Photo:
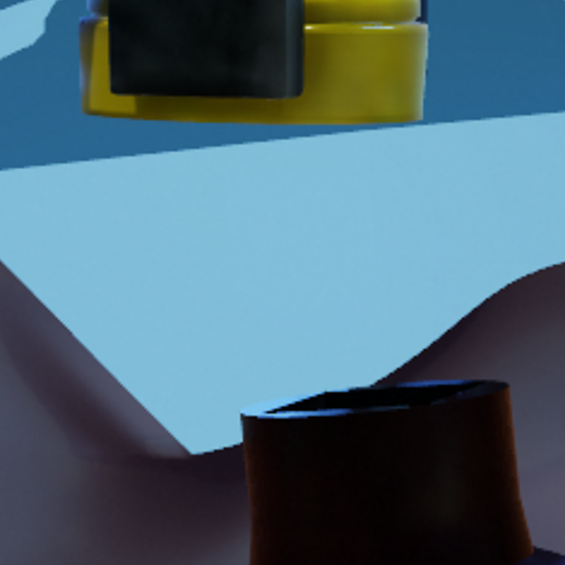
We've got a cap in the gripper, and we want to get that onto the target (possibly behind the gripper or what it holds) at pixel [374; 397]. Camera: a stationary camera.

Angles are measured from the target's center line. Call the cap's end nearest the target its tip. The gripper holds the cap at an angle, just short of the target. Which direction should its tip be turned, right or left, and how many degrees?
Right, 7 degrees

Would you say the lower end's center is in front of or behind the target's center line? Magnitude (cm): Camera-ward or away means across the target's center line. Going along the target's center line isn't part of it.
Can't tell exactly from this view: somewhere between 0.10 cm behind and 1.30 cm behind. I'd look again from closer, or from another side.

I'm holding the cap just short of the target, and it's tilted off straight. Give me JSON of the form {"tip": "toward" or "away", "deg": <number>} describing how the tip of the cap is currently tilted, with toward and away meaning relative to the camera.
{"tip": "away", "deg": 2}

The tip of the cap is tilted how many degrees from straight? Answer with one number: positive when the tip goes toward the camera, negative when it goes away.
-2°

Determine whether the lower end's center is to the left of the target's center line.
Yes

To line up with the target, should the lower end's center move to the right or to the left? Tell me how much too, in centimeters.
Right, 1.10 cm

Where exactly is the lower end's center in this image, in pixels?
(251, 115)

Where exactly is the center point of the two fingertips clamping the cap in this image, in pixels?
(273, 100)

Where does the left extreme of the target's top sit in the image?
(238, 411)

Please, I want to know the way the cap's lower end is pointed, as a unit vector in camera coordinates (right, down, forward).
[-0.02, 0.99, 0.11]

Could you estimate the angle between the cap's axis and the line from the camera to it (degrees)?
87°

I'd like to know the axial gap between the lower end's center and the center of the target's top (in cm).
3.42 cm

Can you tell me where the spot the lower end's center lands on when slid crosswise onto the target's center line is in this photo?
(345, 106)

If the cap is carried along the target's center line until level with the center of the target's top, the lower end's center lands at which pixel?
(280, 403)
